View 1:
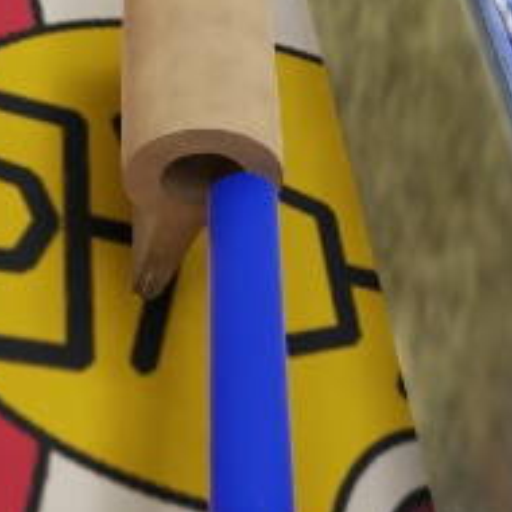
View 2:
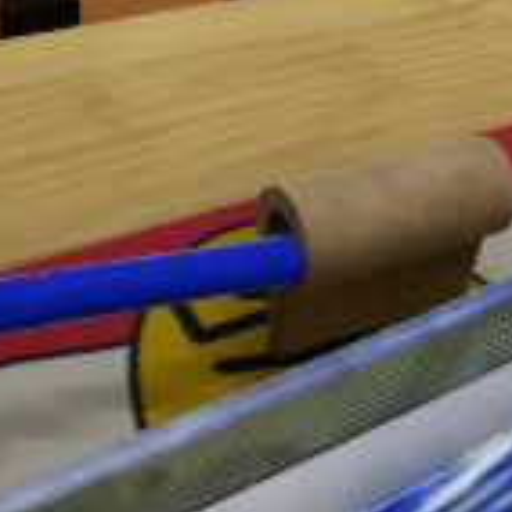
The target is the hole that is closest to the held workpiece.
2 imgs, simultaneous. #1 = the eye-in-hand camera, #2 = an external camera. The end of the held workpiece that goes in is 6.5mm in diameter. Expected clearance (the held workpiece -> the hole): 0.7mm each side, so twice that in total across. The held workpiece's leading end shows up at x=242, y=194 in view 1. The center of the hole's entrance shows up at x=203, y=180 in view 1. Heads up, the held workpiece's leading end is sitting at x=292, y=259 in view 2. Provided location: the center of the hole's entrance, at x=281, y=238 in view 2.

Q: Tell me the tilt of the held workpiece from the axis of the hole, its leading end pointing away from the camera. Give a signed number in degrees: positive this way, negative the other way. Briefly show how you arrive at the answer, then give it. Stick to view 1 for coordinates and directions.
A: If it were straight, the held workpiece would be seen about 53° from end-on
It's seen about 48° from end-on
Its tail end leans 53 - 48 = 5° closer to the camera, so its leading end points farther from the camera
Answer: 5
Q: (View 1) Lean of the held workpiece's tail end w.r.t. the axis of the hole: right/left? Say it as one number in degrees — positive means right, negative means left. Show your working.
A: Leading end at x=242, y=194
30 mm back along its center line: x=251, y=481
If it were straight, that would be at x=261, y=495
The difference has a component of 9.3 px left
At about 12.79 px/mm, that's 9.3 / 12.79 = 0.7 mm
Its tail end leans asin(0.7 / 30) = 1° that way, so its leading end points right
Answer: -1
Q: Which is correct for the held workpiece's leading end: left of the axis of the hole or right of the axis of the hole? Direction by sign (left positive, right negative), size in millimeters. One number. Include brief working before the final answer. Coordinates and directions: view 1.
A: Leading end at x=242, y=194, hole at x=203, y=180
Gap along the axis ≈ 0.5 mm
Pushed straight in, it lands at x=242, y=190
Its miss has a component of 37.9 px right
Scale that way ≈ 10.79 px/mm
Offset = 37.9 / 10.79 = 3.5 mm
Answer: -3.5
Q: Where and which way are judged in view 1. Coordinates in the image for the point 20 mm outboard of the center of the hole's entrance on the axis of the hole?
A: x=211, y=371
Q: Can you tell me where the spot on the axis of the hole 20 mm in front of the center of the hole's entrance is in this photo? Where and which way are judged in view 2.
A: x=145, y=274
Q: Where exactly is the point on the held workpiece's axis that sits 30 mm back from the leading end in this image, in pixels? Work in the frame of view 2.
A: x=75, y=294
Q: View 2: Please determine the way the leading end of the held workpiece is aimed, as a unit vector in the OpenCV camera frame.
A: [0.90, -0.14, 0.42]
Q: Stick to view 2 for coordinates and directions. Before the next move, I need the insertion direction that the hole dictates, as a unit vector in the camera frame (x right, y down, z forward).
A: [0.88, -0.23, 0.41]
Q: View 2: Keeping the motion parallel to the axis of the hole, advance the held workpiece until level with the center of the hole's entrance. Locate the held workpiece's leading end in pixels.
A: x=295, y=258
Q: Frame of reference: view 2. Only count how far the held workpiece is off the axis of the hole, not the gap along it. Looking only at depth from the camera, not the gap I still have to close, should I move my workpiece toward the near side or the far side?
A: Toward the far side.
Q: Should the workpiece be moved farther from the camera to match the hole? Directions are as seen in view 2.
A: Yes
